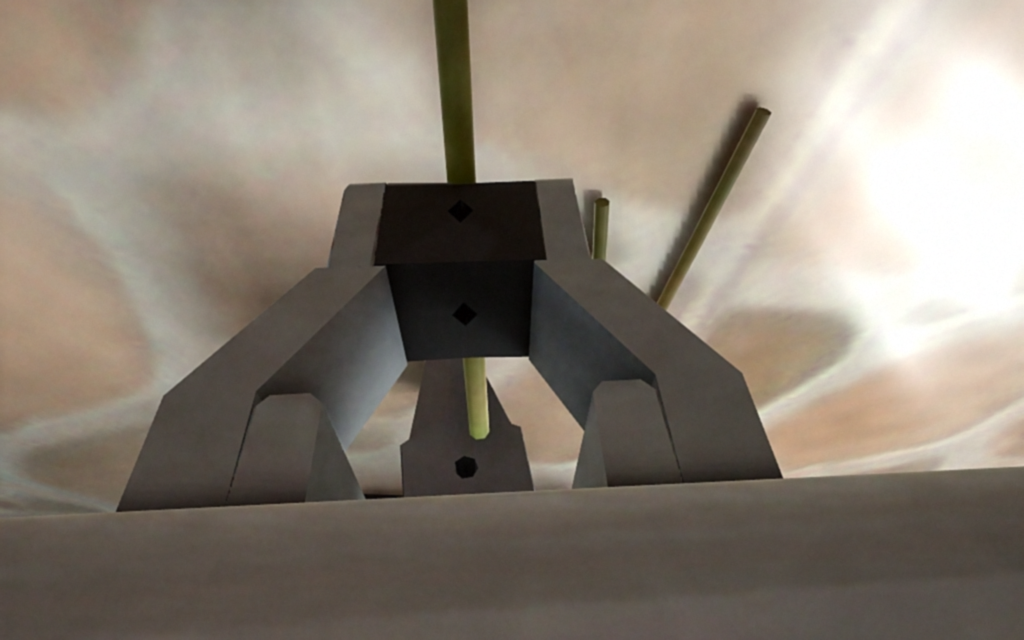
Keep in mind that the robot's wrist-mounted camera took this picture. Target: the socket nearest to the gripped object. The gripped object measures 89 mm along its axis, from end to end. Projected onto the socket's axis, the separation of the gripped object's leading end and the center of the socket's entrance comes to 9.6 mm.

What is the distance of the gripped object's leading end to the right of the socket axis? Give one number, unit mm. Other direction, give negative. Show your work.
Leading end at (479, 431), socket at (465, 467)
Gap along the axis ≈ 9.6 mm
Pushed straight in, it lands at (480, 453)
Its miss has a component of 15.4 px right
Scale that way ≈ 4.73 px/mm
Offset = 15.4 / 4.73 = 3.3 mm
Answer: 3.3
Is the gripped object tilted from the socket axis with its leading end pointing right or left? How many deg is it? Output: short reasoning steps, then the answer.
Leading end at (479, 431)
50 mm back along its center line: (465, 226)
If it were straight, that would be at (470, 244)
The difference has a component of 3.5 px left
At about 7.35 px/mm, that's 3.5 / 7.35 = 0.5 mm
Its rear end leans asin(0.5 / 50) = 1° that way, so its leading end points right
Answer: right, 1°
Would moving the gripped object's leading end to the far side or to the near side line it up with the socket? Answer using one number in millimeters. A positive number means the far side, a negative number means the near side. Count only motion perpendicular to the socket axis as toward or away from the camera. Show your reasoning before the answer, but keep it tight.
Leading end at (479, 431), socket at (465, 467)
Gap along the axis ≈ 9.6 mm
Pushed straight in, it lands at (480, 453)
Its miss has a component of 12.0 px to the far side
Scale that way ≈ 4.33 px/mm
Offset = 12.0 / 4.33 = 2.8 mm
Answer: -2.8
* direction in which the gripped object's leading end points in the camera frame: [0.00, 0.71, 0.71]
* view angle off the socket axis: 26°
